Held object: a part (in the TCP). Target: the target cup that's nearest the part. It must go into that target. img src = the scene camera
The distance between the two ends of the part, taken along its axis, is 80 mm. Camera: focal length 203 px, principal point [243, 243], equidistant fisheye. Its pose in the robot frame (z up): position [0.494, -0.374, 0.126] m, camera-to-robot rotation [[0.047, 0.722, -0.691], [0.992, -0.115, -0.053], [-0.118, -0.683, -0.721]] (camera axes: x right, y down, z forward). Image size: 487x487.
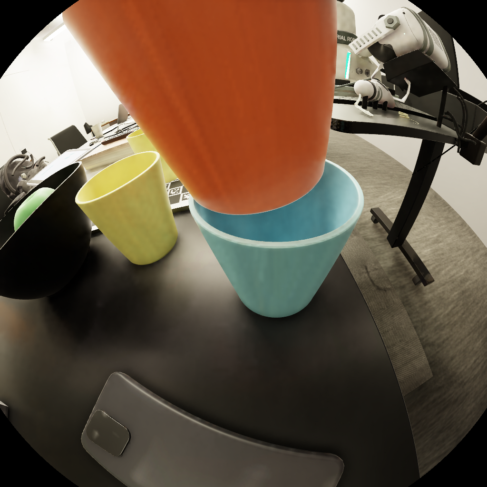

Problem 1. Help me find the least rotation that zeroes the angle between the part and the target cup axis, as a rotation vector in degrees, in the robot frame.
[-7, -7, 0]

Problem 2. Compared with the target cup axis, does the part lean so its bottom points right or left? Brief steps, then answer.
Bottom at [255, 167]
50 mm back along its center line: [221, 50]
If it were straight, that would be at [240, 48]
The difference has a component of 17.2 px left
At about 3.04 px/mm, that's 17.2 / 3.04 = 5.7 mm
Its top leans asin(5.7 / 50) = 7° that way, so its bottom points right
=> Right

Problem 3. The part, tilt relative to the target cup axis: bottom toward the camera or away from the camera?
Away

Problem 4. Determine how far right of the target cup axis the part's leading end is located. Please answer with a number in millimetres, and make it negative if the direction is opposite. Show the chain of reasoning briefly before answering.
Bottom at [255, 167], target cup at [276, 181]
Gap along the axis ≈ 6.8 mm
Pushed straight in, it lands at [256, 181]
Its miss has a component of 19.7 px left
Scale that way ≈ 2.26 px/mm
Offset = 19.7 / 2.26 = 8.7 mm
=> -8.7

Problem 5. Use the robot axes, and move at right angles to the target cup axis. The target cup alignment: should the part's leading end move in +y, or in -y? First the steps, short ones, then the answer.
Move right ≈ 8.7 mm, along [0.11, 0.99, 0.00]
Move away from the camera ≈ -0.7 mm, along [-0.99, 0.11, 0.00]
y: 8.7 × 0.99 + -0.7 × 0.11 = 8.5 mm
=> +y

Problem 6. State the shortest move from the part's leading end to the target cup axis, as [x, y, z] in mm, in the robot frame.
[1.7, 8.6, 0.0]

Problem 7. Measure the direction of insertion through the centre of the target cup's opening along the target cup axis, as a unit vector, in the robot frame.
[0.00, 0.00, -1.00]

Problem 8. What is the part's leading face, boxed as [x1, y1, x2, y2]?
[192, 138, 323, 217]

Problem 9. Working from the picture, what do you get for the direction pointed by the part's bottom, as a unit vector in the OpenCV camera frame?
[0.24, 0.57, 0.79]

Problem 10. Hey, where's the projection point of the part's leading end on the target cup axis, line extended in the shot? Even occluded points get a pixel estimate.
[275, 167]
